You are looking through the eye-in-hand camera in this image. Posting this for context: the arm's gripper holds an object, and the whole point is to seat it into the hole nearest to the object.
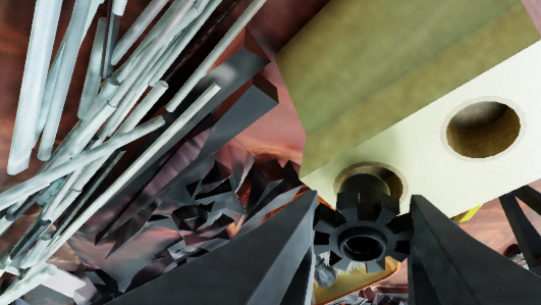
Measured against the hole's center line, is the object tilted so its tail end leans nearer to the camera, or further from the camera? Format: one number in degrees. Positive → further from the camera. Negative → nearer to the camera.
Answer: -1
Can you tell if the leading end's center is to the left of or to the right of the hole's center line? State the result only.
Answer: Left
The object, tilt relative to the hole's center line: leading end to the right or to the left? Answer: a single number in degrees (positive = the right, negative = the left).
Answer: 0
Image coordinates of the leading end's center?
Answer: (364, 189)
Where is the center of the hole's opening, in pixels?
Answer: (370, 189)
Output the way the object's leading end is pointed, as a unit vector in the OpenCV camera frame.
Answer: [0.02, -0.66, 0.75]
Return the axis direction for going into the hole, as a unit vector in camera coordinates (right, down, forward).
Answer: [0.02, -0.67, 0.74]
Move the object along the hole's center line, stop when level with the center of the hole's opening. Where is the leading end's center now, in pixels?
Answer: (364, 182)
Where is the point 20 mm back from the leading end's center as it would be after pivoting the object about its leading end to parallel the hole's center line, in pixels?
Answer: (361, 250)
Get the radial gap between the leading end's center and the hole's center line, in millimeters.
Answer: 3 mm
